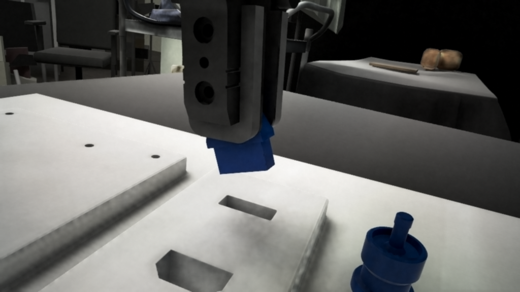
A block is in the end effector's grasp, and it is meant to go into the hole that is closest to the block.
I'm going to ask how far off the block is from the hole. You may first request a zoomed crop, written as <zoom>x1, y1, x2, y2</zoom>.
<zoom>190, 100, 320, 230</zoom>
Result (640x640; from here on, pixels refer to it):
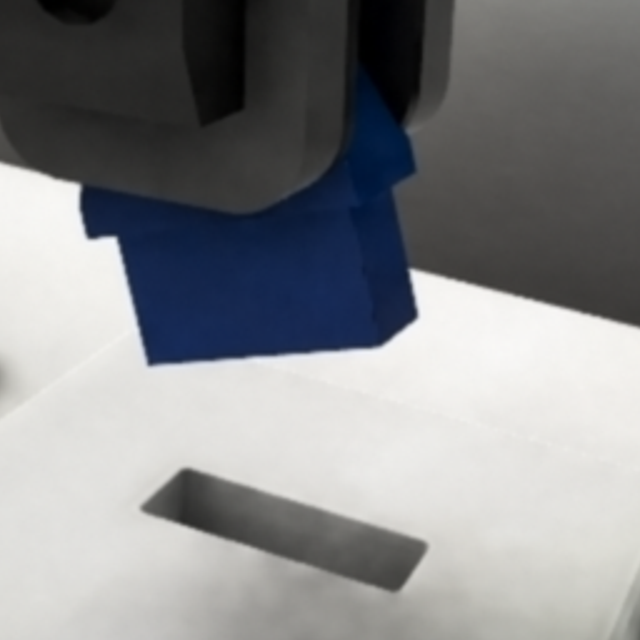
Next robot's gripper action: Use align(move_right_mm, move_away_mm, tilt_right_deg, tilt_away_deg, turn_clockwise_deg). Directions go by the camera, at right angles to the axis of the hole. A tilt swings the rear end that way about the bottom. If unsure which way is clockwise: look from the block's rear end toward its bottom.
align(2.0, -0.3, 20, -9, -5)
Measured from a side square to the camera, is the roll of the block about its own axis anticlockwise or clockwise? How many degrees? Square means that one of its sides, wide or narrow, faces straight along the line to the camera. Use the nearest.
Clockwise, 31°
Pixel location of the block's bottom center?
[281, 341]
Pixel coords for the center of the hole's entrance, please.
[285, 525]
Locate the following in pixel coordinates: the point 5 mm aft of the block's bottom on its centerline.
[265, 271]
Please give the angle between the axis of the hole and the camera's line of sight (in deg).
60°
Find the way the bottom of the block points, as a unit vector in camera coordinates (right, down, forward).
[0.21, 0.96, 0.18]
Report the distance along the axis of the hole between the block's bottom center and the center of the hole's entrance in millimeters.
14 mm
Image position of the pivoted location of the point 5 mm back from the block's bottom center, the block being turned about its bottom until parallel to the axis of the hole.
[290, 274]
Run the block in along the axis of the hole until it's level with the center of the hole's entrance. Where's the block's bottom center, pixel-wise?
[258, 520]
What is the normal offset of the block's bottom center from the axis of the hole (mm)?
2 mm
